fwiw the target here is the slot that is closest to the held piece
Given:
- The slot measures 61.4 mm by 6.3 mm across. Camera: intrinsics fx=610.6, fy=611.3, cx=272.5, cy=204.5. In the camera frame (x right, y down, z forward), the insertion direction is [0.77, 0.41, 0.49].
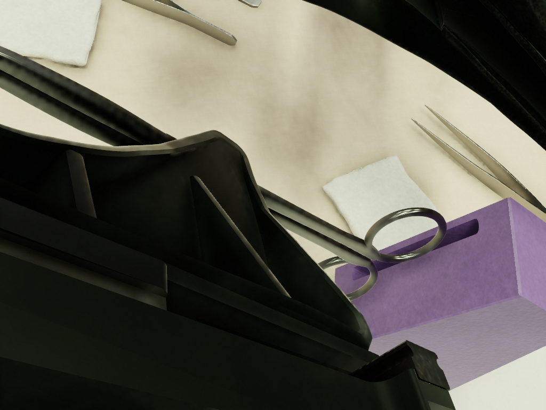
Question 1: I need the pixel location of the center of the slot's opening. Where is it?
[409, 252]

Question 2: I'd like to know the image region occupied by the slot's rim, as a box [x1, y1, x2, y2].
[351, 217, 479, 281]

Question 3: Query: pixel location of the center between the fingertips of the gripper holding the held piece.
[181, 141]

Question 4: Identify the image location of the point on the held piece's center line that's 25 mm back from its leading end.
[354, 250]

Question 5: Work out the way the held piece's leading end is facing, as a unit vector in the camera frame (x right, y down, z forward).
[0.69, 0.36, 0.63]

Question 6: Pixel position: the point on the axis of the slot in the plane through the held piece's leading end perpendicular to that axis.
[396, 244]

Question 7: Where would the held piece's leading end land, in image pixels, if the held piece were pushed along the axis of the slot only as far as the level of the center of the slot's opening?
[408, 279]

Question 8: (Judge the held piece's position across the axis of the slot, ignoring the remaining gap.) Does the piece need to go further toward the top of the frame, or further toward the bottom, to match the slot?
Further toward the top

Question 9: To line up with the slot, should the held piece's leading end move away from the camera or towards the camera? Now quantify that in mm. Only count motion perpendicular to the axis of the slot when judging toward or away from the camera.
6.8 mm away

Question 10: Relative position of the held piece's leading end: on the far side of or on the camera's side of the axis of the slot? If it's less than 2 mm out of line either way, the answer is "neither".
camera's side

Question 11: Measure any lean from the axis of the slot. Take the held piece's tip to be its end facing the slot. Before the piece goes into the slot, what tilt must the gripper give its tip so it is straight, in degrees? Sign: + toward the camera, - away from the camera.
+10°

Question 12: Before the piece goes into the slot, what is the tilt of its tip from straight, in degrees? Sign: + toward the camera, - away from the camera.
-10°

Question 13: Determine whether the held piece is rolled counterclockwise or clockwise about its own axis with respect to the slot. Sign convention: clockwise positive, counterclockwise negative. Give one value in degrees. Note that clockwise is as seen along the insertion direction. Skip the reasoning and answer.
-18

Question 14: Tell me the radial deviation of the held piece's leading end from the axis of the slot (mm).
11.3
